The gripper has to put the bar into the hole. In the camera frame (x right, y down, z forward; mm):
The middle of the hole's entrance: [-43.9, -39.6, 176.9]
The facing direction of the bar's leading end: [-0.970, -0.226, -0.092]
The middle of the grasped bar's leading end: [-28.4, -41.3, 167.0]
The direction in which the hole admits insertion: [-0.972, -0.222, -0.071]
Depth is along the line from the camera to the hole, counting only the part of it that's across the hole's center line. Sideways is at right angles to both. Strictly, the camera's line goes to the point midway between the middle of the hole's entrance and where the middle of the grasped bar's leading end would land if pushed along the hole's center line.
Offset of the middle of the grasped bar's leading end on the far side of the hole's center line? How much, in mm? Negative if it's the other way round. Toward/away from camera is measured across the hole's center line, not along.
-9.9
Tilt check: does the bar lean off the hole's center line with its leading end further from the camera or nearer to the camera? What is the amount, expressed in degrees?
nearer, 1°
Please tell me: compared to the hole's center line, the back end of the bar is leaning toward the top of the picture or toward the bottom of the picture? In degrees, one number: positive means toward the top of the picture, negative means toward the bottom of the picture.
0
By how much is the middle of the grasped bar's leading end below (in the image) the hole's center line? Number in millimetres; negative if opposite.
-7.0
